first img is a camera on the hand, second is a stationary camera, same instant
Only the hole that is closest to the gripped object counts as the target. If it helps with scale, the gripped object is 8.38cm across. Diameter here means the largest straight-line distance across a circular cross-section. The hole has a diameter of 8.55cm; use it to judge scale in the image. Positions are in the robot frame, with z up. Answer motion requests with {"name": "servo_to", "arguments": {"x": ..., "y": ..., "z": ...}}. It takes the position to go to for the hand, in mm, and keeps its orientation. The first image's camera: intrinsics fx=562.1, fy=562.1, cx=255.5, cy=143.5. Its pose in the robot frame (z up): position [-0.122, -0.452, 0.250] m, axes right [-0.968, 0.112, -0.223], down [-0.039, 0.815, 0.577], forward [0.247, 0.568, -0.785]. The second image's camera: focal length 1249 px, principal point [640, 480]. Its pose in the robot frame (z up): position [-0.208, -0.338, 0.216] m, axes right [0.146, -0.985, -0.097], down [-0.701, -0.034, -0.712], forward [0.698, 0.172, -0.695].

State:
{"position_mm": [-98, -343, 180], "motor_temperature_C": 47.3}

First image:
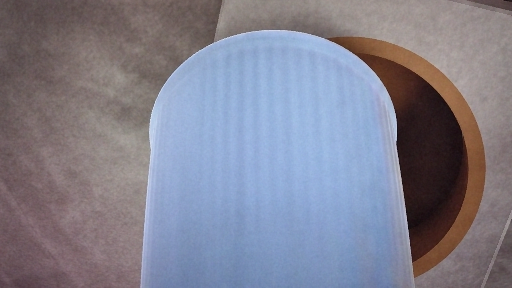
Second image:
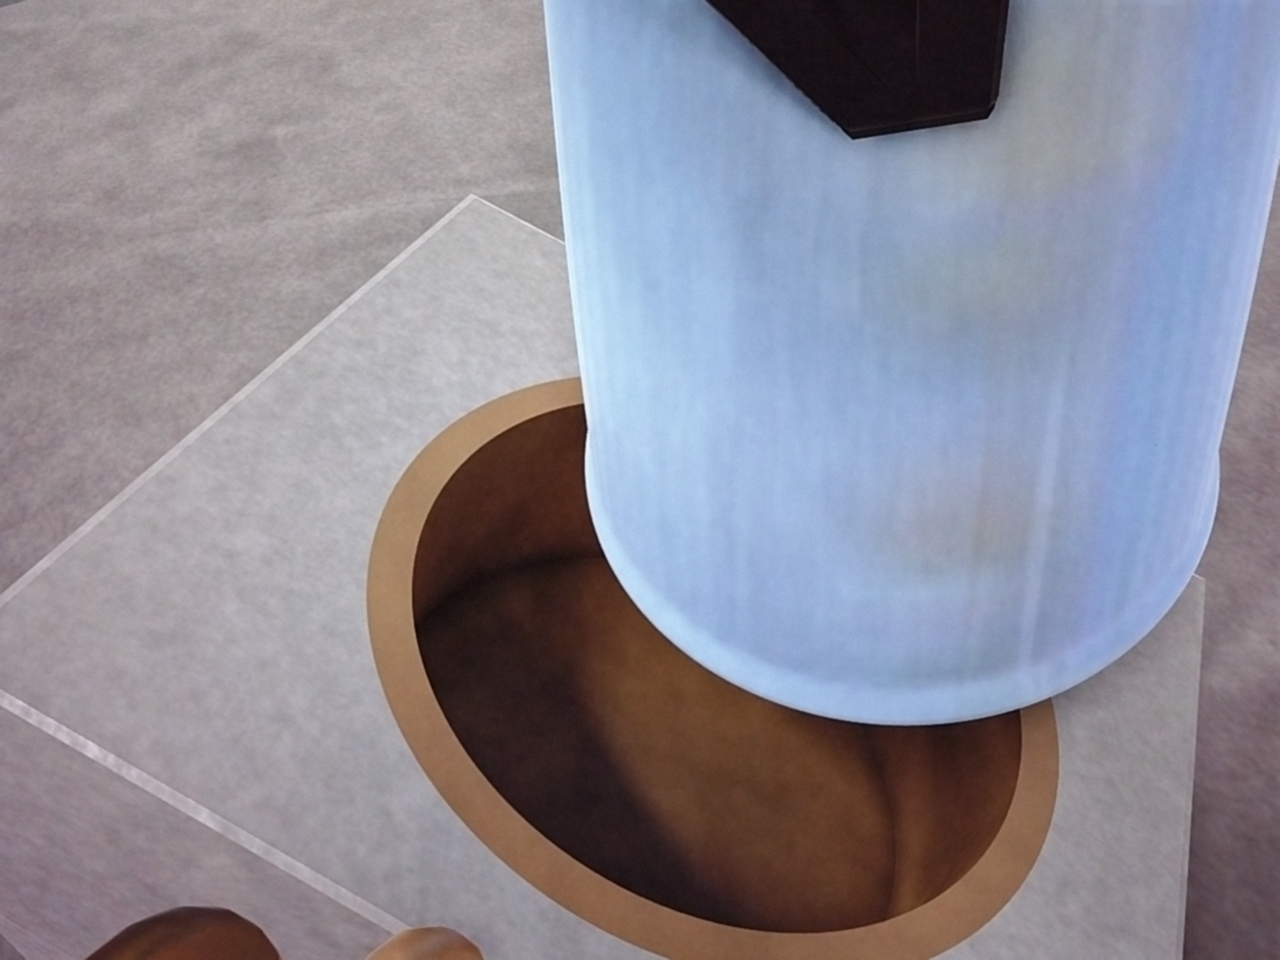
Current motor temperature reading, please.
47.3 C

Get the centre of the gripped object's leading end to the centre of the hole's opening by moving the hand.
{"name": "servo_to", "arguments": {"x": -121, "y": -323, "z": 167}}

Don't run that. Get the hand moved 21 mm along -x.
{"name": "servo_to", "arguments": {"x": -119, "y": -343, "z": 180}}
